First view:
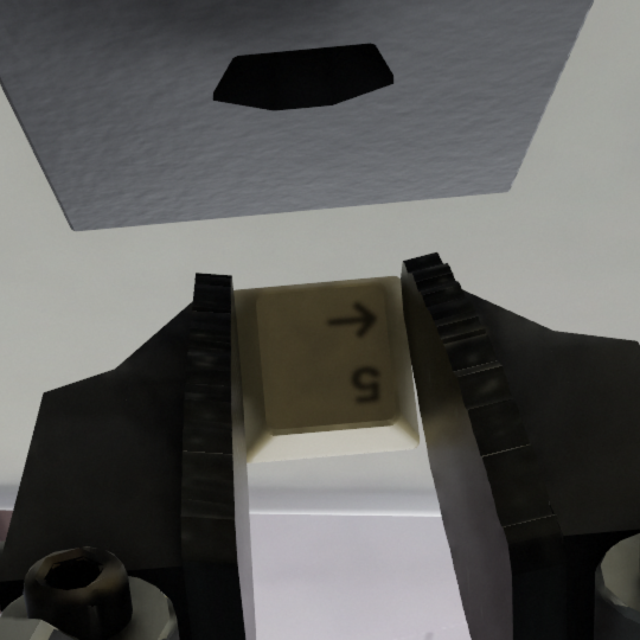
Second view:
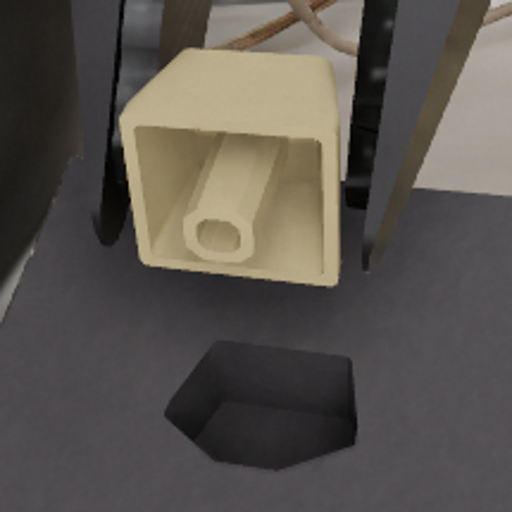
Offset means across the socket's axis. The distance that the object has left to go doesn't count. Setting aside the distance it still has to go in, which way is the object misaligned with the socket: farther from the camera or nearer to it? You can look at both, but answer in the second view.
Farther

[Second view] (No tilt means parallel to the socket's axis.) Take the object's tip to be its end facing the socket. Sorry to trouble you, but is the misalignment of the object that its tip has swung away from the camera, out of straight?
No

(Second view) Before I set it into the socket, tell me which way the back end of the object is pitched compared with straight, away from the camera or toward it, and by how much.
Away from the camera by 3°

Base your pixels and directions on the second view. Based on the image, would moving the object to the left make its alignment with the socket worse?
Yes

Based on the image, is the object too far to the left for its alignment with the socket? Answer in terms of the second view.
Yes
